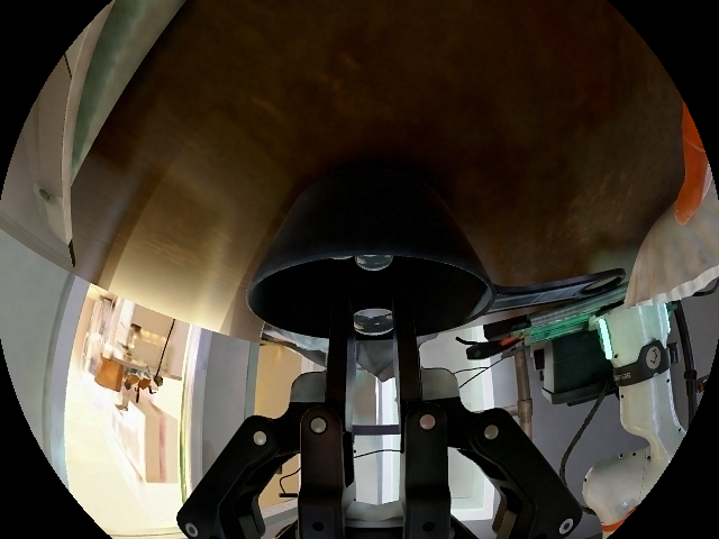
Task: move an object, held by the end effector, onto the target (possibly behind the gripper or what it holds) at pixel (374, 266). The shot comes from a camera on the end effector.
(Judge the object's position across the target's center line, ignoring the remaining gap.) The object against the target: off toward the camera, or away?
toward the camera
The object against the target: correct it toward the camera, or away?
away
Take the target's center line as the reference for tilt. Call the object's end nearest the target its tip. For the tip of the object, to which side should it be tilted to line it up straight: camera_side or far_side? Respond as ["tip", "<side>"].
["tip", "far_side"]
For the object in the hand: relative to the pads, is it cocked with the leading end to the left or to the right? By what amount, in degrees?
0°
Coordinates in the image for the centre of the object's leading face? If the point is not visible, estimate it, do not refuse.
(373,313)
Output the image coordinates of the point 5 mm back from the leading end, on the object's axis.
(374,324)
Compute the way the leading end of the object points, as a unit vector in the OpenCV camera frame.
[-0.02, -0.91, 0.42]
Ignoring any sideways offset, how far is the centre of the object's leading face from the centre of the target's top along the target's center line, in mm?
26.3 mm
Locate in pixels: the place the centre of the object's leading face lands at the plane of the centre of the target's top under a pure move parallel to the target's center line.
(372,258)
